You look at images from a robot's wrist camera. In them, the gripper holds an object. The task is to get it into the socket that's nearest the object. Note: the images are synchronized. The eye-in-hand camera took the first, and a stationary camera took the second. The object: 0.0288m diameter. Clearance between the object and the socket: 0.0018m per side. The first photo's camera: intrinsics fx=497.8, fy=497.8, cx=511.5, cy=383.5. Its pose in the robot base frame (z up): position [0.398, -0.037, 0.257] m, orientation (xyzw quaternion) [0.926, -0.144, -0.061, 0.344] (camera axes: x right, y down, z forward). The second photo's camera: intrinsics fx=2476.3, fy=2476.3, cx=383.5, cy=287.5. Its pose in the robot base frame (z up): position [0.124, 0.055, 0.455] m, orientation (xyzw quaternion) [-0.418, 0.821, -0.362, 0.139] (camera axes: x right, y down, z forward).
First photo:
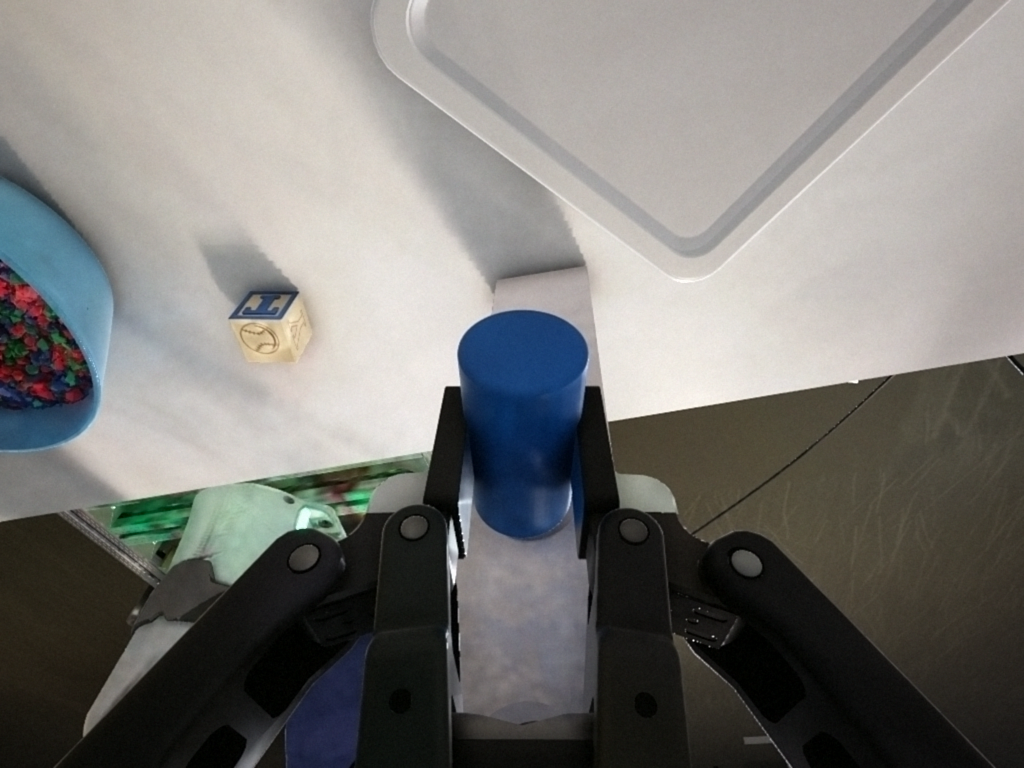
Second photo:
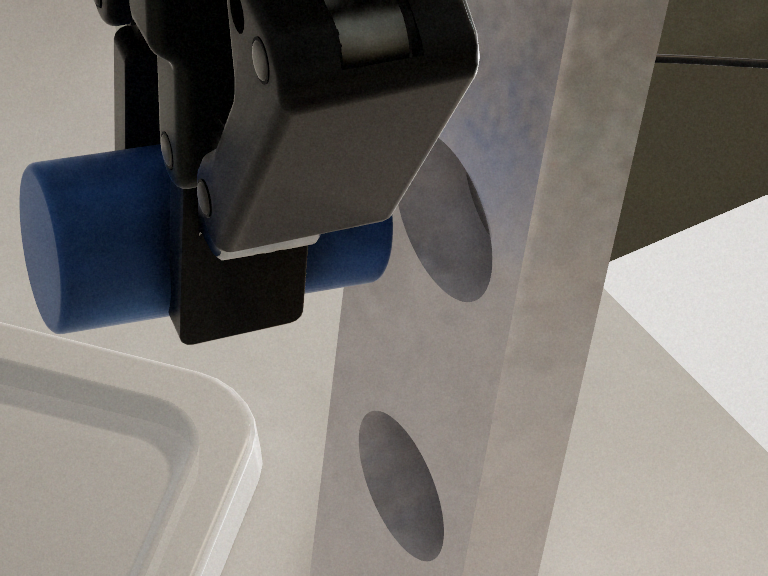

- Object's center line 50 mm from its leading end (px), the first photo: (522, 371)
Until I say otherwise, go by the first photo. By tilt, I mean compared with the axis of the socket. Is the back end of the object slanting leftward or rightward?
It slants rightward.
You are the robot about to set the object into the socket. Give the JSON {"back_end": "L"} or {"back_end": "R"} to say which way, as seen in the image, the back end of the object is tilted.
{"back_end": "R"}
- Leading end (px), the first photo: (521, 495)
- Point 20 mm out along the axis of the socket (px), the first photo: (521, 459)
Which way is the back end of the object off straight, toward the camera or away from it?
Toward the camera, by 6°.
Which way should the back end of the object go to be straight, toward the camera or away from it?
Away from the camera, by 6°.
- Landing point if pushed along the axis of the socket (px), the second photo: (449, 169)
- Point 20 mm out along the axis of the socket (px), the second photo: (346, 251)
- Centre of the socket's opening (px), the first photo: (532, 497)
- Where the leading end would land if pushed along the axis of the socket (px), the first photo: (532, 528)
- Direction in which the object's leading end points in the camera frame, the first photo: [0.01, 0.72, 0.69]
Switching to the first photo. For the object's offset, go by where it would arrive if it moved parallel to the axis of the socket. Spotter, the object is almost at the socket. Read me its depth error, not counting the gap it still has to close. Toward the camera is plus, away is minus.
+11.3 mm
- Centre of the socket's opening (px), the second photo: (442, 216)
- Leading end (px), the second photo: (364, 199)
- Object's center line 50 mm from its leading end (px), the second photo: (84, 242)
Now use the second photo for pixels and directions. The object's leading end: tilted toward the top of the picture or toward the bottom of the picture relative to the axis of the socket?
Down
